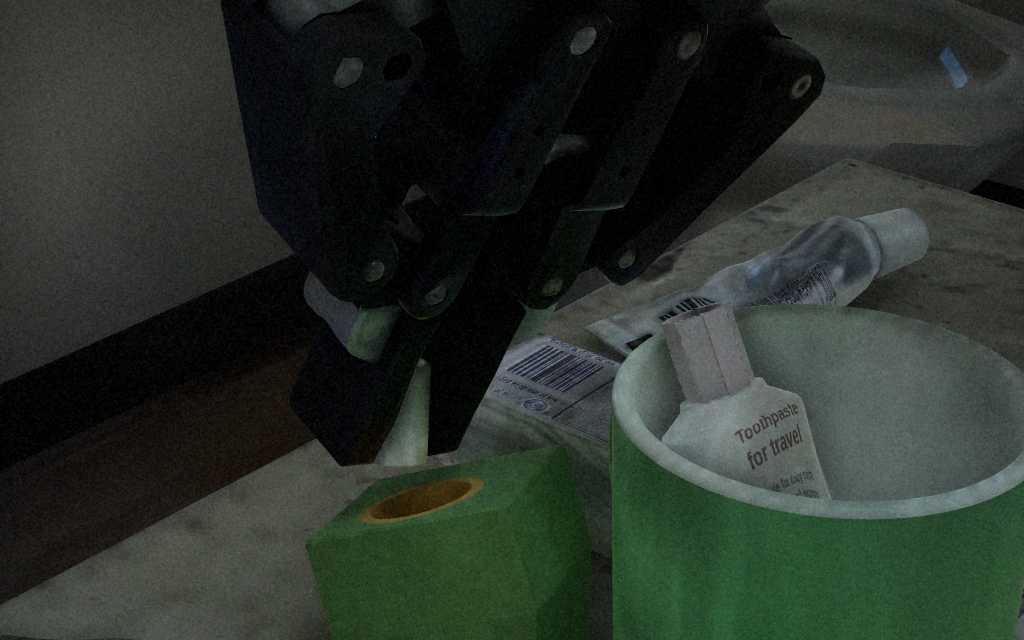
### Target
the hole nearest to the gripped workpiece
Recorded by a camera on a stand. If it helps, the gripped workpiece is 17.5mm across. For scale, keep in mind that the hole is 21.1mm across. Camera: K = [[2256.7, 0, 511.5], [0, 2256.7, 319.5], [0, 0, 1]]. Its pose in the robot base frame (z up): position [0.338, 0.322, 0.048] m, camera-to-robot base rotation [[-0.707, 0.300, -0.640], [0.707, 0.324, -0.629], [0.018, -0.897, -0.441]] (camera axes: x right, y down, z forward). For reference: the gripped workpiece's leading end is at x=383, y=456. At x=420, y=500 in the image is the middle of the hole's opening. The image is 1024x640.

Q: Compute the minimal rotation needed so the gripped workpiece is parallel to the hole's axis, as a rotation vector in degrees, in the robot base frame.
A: [15, 14, 6]
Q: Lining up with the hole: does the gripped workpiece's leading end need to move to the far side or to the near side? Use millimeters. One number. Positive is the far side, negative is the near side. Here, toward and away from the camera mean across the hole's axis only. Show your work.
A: Leading end at x=383, y=456, hole at x=420, y=500
Gap along the axis ≈ 9.7 mm
Pushed straight in, it lands at x=396, y=502
Its miss has a component of 4.0 px to the far side
Scale that way ≈ 1.12 px/mm
Offset = 4.0 / 1.12 = 3.6 mm
Answer: -3.6
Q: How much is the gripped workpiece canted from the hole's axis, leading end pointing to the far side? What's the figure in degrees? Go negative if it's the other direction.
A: 3
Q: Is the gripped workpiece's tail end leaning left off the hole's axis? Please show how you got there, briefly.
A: Leading end at x=383, y=456
10 mm back along its center line: x=389, y=407
If it were straight, that would be at x=369, y=408
The difference has a component of 18.7 px right
At about 5.08 px/mm, that's 18.7 / 5.08 = 3.7 mm
Its tail end leans asin(3.7 / 10) = 22° that way, so its leading end points left
Answer: no
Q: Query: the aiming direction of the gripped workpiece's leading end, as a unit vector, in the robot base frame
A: [0.26, 0.12, -0.96]
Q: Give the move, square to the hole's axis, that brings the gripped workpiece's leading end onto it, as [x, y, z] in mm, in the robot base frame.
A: [-1.7, 5.2, 2.2]
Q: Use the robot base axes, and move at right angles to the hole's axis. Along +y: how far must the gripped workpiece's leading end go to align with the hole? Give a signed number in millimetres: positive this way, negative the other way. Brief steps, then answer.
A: Move right ≈ 4.7 mm, along [-0.80, 0.55, 0.23]
Move to the far side ≈ -3.6 mm, along [-0.60, -0.74, -0.32]
y: 4.7 × 0.55 + -3.6 × -0.74 = 5.2 mm
Answer: 5.2
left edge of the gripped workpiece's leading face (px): x=339, y=452
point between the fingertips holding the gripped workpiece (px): x=371, y=429
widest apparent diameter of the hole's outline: 106 px
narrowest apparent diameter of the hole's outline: 24 px
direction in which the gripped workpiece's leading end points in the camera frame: [-0.12, 0.98, 0.17]
